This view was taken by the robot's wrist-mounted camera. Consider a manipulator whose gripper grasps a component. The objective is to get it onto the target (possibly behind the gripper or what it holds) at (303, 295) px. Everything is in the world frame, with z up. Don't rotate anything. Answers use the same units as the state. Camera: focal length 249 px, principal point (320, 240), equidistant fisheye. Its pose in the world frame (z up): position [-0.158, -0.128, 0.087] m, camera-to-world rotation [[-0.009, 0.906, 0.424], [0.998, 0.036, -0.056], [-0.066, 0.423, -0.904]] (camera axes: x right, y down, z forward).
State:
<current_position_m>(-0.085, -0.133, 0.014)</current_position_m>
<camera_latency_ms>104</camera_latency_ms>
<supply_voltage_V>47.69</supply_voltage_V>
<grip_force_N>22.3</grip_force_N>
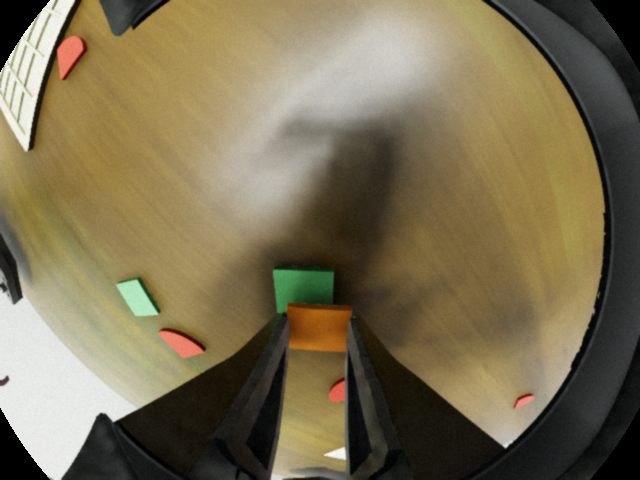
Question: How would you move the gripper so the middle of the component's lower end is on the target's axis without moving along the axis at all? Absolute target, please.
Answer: (-0.094, -0.140, 0.014)
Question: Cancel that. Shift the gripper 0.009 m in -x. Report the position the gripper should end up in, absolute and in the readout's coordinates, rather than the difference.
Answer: (-0.094, -0.133, 0.014)
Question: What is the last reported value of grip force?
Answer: 22.3 N
